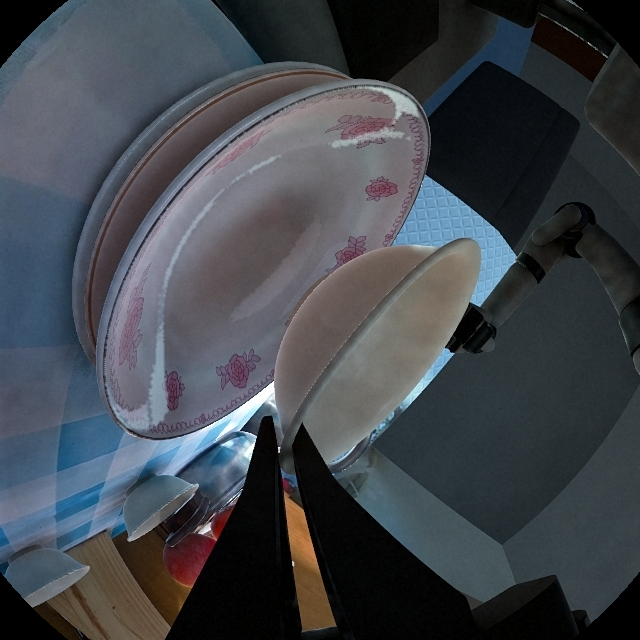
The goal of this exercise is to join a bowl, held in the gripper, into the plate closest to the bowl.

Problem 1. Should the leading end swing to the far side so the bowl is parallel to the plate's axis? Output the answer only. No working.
no

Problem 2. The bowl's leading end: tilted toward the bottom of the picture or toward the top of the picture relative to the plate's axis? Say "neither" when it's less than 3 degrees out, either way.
neither

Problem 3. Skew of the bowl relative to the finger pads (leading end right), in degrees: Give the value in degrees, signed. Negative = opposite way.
-30

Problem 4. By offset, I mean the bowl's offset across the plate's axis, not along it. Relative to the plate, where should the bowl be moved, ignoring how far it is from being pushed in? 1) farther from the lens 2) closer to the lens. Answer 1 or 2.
2
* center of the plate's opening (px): (304, 298)
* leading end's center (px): (328, 314)
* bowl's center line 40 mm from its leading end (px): (394, 369)
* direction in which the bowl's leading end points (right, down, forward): [-0.65, -0.56, 0.52]
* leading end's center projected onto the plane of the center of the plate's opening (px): (311, 299)
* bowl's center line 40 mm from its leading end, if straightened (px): (395, 371)
